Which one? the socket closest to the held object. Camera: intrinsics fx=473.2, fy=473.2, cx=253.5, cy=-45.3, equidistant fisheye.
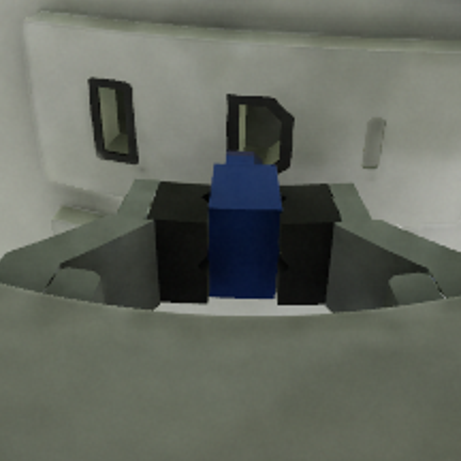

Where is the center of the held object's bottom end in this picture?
[243, 183]
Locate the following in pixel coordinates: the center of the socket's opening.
[259, 140]
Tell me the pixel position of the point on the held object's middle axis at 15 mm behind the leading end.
[243, 222]
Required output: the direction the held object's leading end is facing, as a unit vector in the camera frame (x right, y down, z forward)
[-0.02, -0.05, 1.00]
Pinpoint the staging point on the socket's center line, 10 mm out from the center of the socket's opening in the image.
[253, 163]
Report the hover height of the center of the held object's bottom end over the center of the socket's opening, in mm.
12
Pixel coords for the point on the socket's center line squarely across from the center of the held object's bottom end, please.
[251, 168]
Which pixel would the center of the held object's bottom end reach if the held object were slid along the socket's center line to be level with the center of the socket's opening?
[251, 155]
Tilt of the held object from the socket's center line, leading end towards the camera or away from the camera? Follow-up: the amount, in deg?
7° away
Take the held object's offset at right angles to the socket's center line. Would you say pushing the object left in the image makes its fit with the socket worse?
Yes
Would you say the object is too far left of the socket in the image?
Yes
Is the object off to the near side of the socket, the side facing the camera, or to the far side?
far
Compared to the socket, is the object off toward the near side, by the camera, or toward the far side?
Toward the far side, 5 mm.
